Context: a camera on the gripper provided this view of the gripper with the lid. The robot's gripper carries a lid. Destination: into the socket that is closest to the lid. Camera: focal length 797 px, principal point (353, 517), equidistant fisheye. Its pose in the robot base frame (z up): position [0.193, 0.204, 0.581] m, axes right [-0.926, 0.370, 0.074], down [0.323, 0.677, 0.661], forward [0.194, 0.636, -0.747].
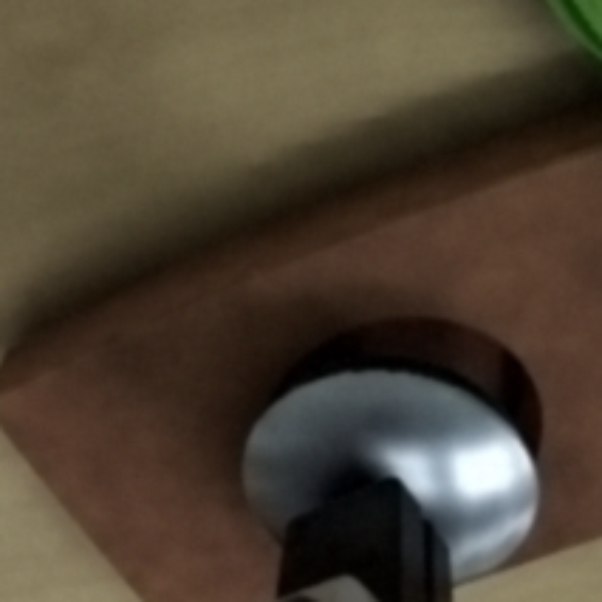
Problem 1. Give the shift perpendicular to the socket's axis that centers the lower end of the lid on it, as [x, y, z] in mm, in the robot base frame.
[-2.3, 1.4, 0.0]
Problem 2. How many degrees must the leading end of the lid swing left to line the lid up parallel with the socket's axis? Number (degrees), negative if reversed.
+14
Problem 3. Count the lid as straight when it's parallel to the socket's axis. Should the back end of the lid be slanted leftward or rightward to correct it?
It should be slanted rightward.
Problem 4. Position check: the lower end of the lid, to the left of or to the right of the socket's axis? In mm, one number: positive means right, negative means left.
-2.5
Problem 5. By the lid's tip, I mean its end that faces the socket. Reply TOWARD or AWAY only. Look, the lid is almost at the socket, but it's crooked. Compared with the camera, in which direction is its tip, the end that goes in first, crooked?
TOWARD
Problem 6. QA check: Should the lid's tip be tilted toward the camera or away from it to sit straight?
The tip should be tilted 2° away from the camera.
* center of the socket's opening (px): (404, 443)
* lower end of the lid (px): (393, 462)
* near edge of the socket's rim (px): (380, 319)
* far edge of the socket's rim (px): (423, 544)
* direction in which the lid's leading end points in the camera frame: [0.15, -0.71, 0.69]
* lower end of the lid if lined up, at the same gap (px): (408, 464)
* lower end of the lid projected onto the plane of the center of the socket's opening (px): (390, 442)
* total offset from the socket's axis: 2.7 mm
